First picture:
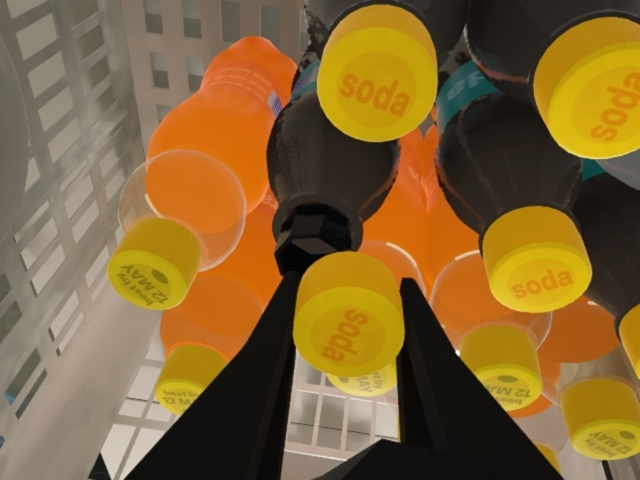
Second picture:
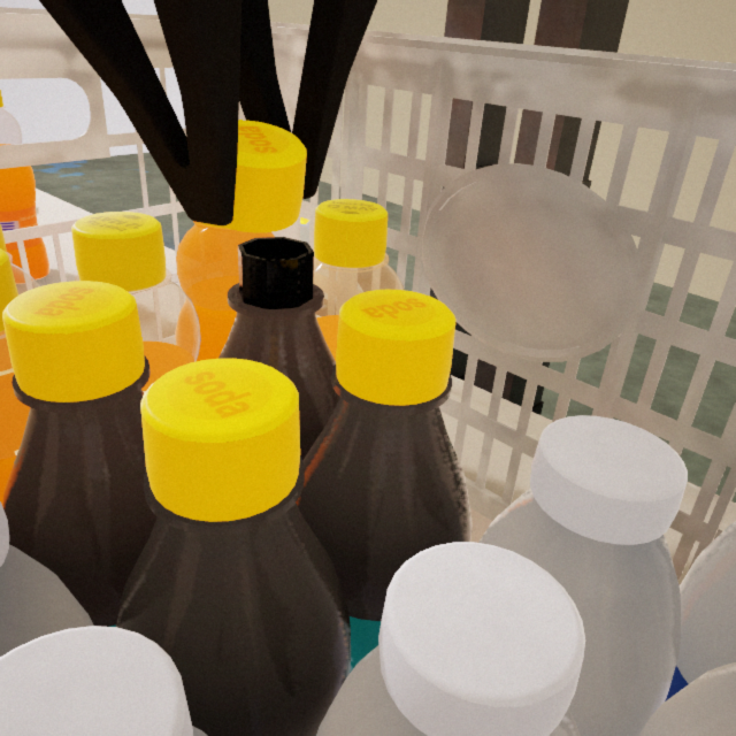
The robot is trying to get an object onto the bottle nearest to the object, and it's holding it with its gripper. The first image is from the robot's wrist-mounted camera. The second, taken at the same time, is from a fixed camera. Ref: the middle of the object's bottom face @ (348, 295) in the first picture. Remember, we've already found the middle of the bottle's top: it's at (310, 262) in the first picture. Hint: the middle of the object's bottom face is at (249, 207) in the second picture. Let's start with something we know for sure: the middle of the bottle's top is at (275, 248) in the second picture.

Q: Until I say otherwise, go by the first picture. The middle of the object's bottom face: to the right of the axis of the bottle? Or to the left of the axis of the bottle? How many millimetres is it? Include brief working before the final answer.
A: Leading end at (348, 295), bottle at (310, 262)
Gap along the axis ≈ 15.2 mm
Pushed straight on, it lands at (352, 259)
Its miss has a component of 40.5 px right
Scale that way ≈ 3.32 px/mm
Offset = 40.5 / 3.32 = 12.2 mm
=> 12.2 mm right
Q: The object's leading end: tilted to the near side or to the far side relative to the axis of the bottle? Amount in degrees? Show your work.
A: If it were straight, the object would be seen about 45° from end-on
It's seen about 33° from end-on
Its tail end leans 45 - 33 = 12° to the near side, so its leading end points to the far side
=> 12° to the far side
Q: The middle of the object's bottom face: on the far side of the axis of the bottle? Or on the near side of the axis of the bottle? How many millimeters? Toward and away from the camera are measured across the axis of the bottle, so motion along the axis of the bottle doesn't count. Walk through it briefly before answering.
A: The first picture: leading end at (348, 295), bottle at (310, 262)
The second picture: leading end at (249, 207), bottle at (275, 248)
Let g be the gap along the axis, d the offset away from the first picture's camera, and s the offset to the right in the first picture
s ≈ 12.2 mm
In the first picture it looks 6.7 mm out along the axis: 0.67 g + 0.74 d - 0.04 s = 6.7
In the second picture it looks 10.9 mm out along the axis: 0.95 g + 0.25 d - 0.2 s = 10.9
Solving: g = 15.1 mm, d = -3.9 mm
=> 3.9 mm to the near side
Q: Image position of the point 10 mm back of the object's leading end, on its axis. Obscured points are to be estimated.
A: (348, 316)
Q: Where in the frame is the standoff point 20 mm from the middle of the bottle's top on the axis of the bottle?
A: (300, 310)
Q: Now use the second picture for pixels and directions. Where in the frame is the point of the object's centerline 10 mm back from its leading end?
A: (251, 172)
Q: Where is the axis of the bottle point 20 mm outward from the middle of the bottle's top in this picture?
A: (274, 180)
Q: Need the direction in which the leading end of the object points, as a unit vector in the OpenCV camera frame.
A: [-0.18, 0.75, 0.64]
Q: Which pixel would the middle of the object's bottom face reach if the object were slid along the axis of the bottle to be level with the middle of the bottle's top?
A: (250, 259)
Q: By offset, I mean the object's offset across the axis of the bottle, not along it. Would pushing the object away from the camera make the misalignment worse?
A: No
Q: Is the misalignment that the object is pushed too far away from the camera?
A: No
